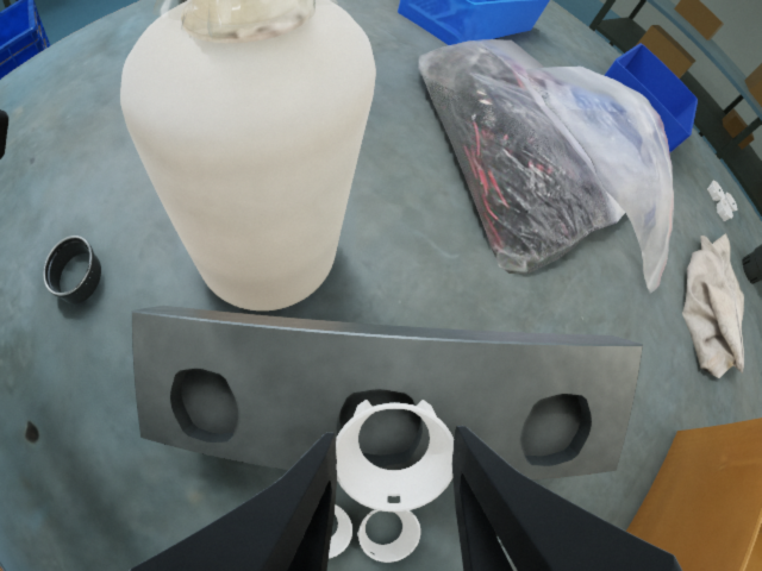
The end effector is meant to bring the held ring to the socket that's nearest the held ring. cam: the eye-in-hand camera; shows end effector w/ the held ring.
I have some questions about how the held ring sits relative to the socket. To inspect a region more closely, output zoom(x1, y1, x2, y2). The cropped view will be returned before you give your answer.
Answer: zoom(270, 280, 450, 460)
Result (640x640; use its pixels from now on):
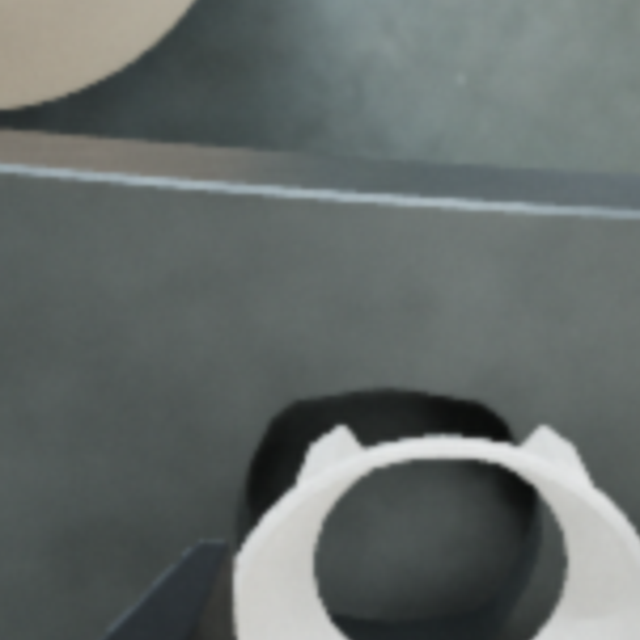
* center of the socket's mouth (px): (388, 531)
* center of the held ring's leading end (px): (440, 567)
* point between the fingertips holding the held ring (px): (442, 589)
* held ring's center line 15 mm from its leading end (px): (442, 634)
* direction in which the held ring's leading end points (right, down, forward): [0.02, -0.01, 1.00]
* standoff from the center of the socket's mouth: 22 mm
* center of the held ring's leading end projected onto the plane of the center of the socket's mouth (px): (439, 487)
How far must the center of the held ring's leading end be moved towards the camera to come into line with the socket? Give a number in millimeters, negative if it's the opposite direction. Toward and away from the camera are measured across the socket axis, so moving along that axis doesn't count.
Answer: -6
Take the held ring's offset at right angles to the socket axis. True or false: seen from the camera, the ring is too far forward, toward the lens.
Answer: True
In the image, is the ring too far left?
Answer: No
